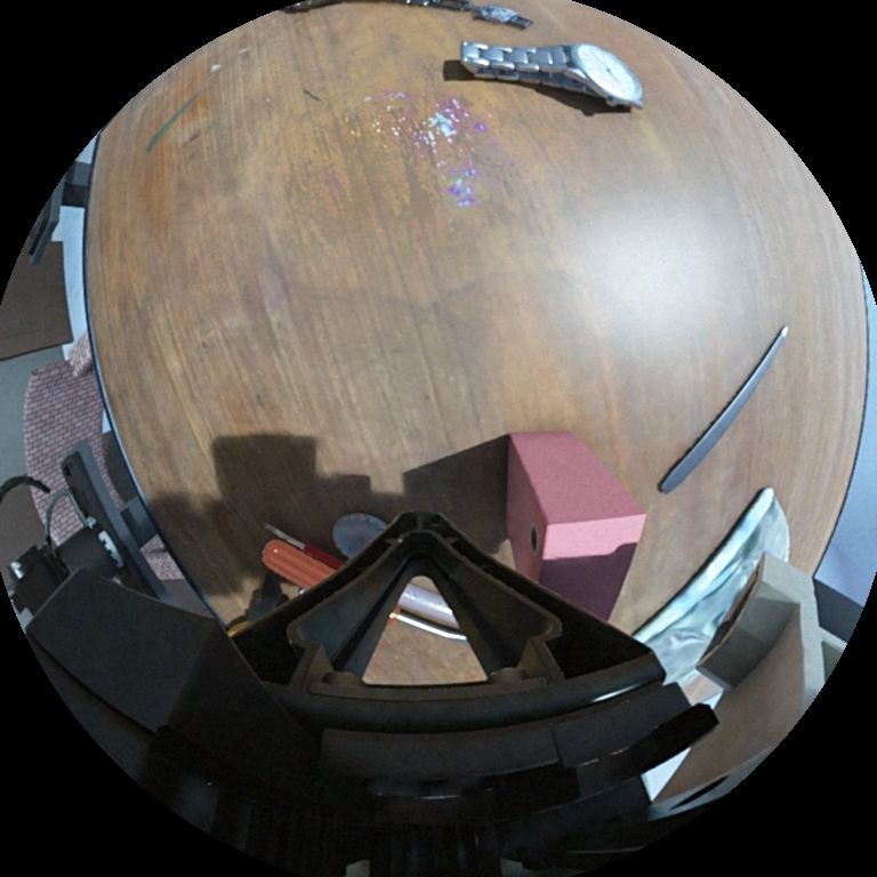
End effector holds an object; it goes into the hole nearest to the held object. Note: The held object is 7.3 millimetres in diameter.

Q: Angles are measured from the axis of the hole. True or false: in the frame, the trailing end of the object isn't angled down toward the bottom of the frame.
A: True
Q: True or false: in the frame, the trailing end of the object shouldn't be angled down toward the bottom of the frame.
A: False
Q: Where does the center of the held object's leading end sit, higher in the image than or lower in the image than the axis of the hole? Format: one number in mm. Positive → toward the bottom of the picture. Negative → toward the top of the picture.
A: -3
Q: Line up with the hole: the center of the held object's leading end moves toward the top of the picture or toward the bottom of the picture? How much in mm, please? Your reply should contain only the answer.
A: 3 mm down
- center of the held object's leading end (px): (443, 534)
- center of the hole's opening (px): (533, 539)
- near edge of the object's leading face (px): (442, 534)
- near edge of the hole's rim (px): (536, 539)
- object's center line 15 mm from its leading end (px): (395, 530)
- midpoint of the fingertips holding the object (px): (420, 528)
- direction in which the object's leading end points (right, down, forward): [0.99, 0.05, -0.10]
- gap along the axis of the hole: 28 mm
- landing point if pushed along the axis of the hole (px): (533, 530)
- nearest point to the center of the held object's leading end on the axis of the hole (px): (443, 543)
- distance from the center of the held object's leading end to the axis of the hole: 3 mm
